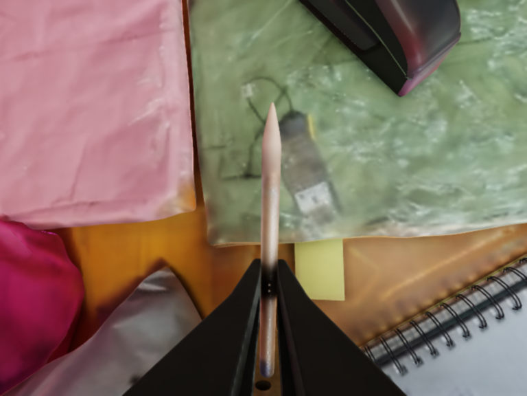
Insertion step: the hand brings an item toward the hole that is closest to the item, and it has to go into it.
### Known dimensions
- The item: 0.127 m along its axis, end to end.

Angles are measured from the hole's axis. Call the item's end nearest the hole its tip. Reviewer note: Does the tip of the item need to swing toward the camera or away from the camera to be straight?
The tip needs to swing 23° toward the camera.
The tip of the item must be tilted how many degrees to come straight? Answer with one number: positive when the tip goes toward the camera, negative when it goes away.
+23°
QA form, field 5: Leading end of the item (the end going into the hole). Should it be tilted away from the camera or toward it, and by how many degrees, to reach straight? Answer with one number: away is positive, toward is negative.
-23°
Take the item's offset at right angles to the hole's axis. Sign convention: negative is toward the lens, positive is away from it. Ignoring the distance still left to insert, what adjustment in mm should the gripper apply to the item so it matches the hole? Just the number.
-3.5
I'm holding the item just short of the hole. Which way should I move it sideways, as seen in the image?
Left.
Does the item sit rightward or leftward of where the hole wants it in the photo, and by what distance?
Rightward, 1.7 mm
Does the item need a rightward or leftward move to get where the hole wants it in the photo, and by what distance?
Leftward, 1.7 mm
